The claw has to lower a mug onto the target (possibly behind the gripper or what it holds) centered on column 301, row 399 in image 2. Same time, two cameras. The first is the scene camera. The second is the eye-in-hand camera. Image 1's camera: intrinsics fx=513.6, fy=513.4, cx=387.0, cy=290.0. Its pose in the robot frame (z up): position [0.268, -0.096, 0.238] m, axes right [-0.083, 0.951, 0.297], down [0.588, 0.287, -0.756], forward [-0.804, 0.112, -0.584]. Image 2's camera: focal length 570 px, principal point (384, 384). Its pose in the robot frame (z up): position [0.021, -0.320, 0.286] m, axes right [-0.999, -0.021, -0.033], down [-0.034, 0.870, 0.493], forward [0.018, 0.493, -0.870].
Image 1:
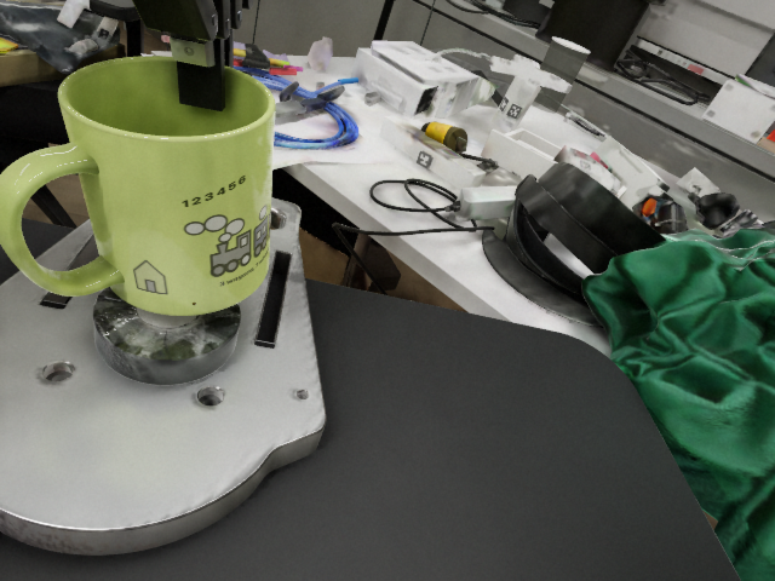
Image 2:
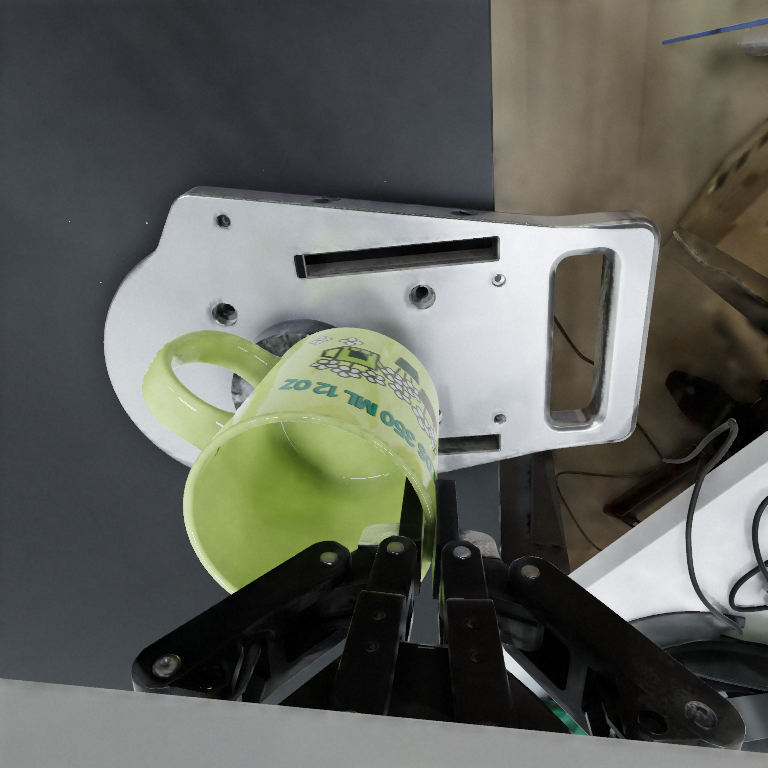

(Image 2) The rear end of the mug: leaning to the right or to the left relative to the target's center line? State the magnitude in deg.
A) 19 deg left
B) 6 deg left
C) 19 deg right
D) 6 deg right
B
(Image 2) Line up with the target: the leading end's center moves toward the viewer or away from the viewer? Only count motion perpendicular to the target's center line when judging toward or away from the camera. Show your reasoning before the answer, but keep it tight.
Image 2: leading end at (352, 409), target at (301, 399)
Image 1: leading end at (190, 263), target at (172, 308)
Let g be the gap along the axis, d the offset away from image 2's camera, and s the offset to the right in image 2
s ≈ 25.8 mm
In image 2 it looks -2.4 mm out along the axis: 0.54 g + 0.84 d - 0.07 s = -2.4
In image 1 it looks 25.1 mm out along the axis: 0.74 g - 0.37 d + 0.57 s = 25.1
Solving: g = 10.4 mm, d = -7.4 mm
Answer: away
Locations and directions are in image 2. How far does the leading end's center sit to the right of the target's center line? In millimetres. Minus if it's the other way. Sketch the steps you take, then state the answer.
Leading end at (352, 409), target at (301, 399)
Gap along the axis ≈ 10.5 mm
Pushed straight on, it lands at (354, 398)
Its miss has a component of 51.3 px to the right
Scale that way ≈ 1.99 px/mm
Offset = 51.3 / 1.99 = 25.8 mm
Answer: 25.8
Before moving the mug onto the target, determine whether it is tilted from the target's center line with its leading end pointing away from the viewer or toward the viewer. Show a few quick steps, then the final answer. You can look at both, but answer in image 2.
If it were straight, the mug would be seen about 32° from end-on
It's seen about 27° from end-on
Its rear end leans 32 - 27 = 5° toward the viewer, so its leading end points away from the viewer
Answer: away
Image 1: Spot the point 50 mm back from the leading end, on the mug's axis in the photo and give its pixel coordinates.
(182, 184)
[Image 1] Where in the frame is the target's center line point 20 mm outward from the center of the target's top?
(174, 278)
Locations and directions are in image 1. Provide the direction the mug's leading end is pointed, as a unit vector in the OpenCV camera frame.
[-0.17, 0.74, 0.65]
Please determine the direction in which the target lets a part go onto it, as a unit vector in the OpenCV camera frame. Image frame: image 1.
[-0.30, 0.76, 0.58]
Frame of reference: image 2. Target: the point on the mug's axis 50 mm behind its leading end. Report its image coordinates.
(332, 461)
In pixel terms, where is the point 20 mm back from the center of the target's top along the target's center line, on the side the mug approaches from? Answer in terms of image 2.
(294, 420)
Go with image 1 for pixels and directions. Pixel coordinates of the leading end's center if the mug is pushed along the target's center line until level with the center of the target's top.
(189, 278)
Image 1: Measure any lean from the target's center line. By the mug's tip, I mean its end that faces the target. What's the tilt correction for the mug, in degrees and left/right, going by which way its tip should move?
8° left
